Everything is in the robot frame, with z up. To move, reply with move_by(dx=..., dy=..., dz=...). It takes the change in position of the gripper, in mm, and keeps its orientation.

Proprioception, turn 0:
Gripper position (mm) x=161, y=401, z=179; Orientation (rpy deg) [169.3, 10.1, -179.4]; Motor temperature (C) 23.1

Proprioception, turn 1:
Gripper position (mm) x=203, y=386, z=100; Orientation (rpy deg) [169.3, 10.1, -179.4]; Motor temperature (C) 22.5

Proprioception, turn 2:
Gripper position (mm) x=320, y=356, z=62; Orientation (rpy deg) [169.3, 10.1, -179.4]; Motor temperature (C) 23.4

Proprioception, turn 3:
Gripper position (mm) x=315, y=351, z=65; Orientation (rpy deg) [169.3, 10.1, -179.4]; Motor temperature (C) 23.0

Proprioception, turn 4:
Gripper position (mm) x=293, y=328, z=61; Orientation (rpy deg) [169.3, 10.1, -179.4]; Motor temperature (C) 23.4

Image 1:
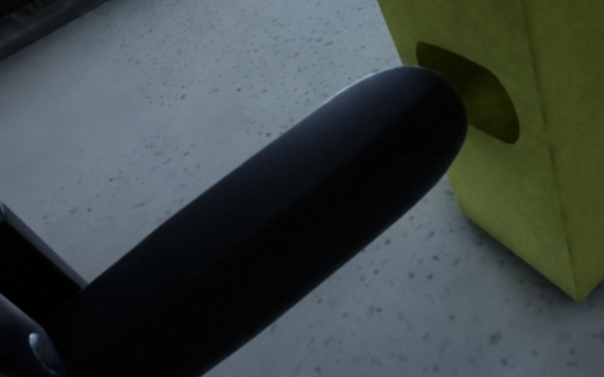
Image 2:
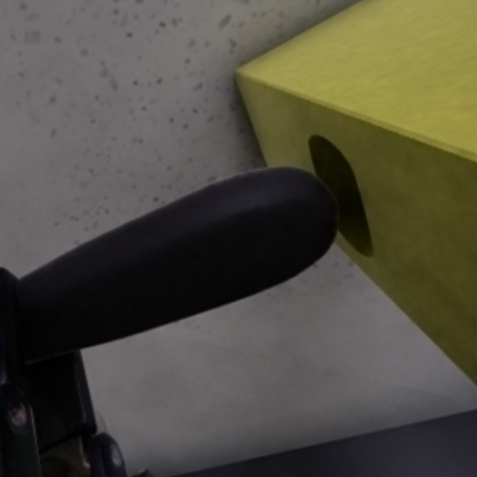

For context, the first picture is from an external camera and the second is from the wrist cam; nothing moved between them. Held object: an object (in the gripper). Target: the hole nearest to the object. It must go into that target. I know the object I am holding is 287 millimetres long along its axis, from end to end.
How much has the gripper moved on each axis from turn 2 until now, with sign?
x=-27, y=-28, z=-1
